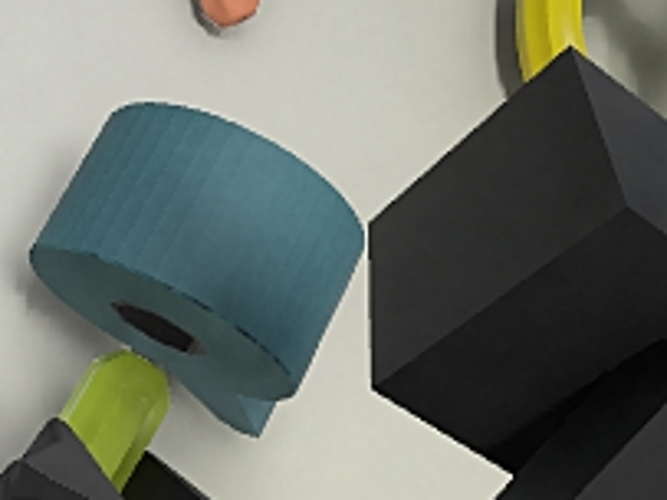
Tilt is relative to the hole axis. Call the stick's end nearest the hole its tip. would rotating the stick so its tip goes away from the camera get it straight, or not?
yes

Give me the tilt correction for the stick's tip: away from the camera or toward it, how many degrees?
Away from the camera, 14.2°
